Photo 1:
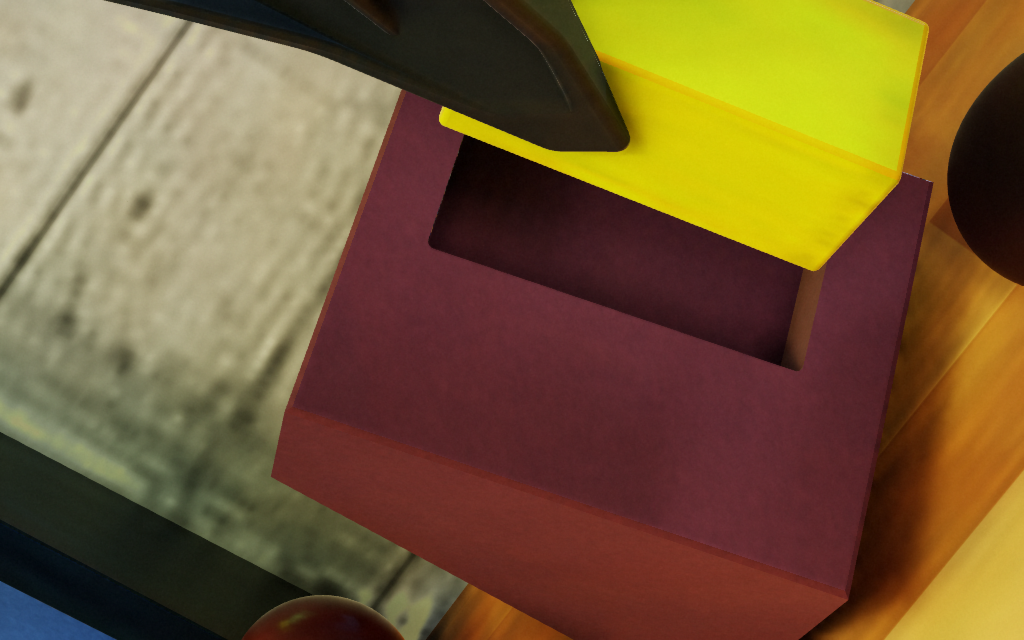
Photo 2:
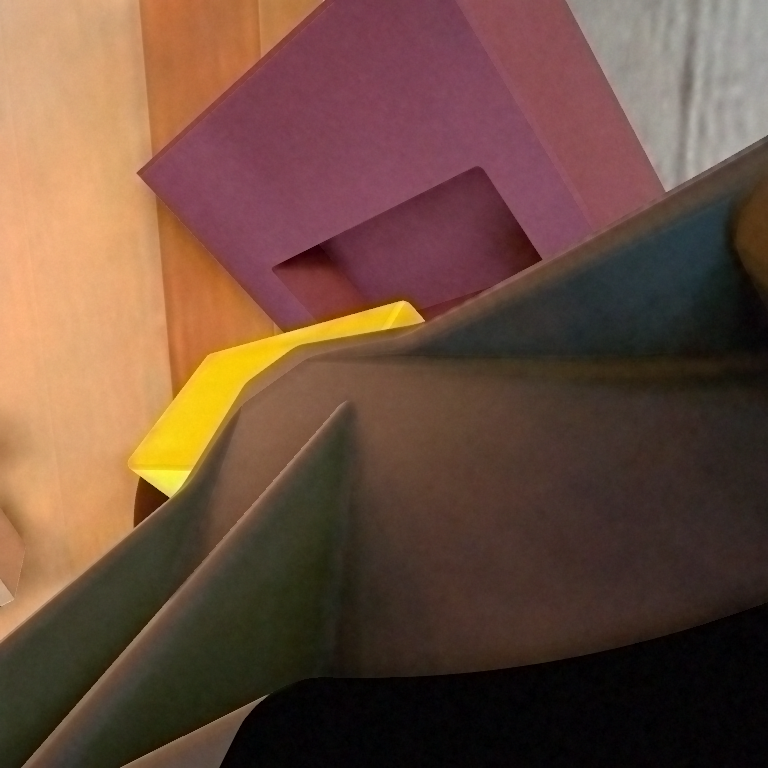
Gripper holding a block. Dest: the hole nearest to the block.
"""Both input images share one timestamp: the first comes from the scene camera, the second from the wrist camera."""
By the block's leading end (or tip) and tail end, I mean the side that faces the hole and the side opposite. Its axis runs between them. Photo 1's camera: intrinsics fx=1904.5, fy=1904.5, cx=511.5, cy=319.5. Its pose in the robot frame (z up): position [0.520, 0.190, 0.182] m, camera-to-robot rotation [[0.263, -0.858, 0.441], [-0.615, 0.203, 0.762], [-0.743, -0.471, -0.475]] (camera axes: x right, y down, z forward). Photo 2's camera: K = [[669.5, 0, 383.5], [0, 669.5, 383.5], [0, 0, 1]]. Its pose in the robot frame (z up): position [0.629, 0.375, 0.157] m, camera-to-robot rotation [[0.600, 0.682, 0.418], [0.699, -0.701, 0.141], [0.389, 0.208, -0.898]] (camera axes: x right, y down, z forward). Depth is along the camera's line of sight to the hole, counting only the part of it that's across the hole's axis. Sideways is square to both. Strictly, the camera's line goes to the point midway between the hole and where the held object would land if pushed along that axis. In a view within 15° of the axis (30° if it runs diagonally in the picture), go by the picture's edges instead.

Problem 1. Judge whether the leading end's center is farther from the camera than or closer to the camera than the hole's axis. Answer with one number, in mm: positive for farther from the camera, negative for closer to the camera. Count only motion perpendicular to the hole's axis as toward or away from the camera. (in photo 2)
-6.8
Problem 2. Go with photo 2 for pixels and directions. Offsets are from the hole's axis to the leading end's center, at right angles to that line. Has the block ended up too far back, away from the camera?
No
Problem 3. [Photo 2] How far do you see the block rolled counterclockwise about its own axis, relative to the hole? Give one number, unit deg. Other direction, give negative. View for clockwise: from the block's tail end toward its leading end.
0
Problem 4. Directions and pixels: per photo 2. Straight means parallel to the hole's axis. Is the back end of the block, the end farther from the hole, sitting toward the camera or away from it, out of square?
Away from it
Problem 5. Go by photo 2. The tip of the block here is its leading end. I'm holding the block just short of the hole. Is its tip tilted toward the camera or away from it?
Toward the camera.
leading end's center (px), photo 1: (649, 124)
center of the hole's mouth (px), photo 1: (639, 224)
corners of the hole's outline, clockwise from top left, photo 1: (482, 80), (840, 203), (801, 373), (426, 245)
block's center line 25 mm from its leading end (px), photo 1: (711, 30)
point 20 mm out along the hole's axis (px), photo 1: (670, 166)
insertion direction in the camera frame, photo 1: [-0.18, 0.40, 0.90]
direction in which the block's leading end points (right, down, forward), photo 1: [-0.28, 0.43, 0.86]
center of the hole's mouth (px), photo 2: (404, 285)
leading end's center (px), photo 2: (343, 383)
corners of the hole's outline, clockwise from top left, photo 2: (269, 268), (480, 163), (573, 306), (355, 364)
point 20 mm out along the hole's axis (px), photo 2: (363, 349)
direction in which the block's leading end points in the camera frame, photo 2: [0.44, -0.77, 0.47]
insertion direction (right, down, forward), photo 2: [0.43, -0.71, 0.55]
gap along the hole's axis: 33.3 mm
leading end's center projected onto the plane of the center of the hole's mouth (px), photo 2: (418, 267)
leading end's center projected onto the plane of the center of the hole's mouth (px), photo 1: (599, 225)
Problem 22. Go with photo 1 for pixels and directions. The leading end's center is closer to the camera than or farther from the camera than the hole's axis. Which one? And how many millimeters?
closer, 3.7 mm
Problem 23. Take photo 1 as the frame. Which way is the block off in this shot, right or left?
It's off to the left.
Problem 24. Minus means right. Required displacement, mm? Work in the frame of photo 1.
-5.7 mm
